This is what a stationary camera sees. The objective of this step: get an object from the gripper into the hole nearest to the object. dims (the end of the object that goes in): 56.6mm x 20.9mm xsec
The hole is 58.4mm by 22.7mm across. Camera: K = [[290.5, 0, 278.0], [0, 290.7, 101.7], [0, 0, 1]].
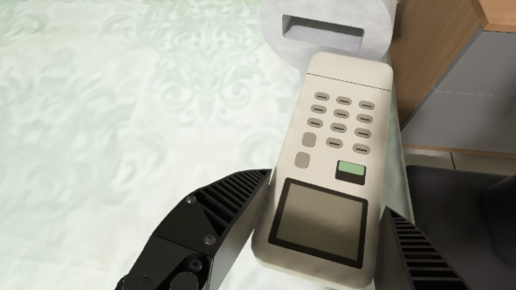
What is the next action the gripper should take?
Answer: Tilt the object's back end 5° farther from the camera, pivoting on its leading end. Shift the object 0.0266 m left and 0.0154 m closer to the camera. Then slide it straight in.
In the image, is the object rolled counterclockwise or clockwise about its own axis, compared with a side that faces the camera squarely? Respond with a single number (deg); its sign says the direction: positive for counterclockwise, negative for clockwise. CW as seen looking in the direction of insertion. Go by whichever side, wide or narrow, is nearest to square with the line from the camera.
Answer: -1
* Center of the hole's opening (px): (321, 33)
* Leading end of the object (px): (350, 65)
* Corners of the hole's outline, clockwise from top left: (281, 13), (365, 29), (359, 52), (282, 37)
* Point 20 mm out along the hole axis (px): (314, 53)
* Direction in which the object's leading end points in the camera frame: [0.29, -0.75, 0.59]
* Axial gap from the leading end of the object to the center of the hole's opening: 0.0085 m
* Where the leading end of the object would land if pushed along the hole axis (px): (352, 57)
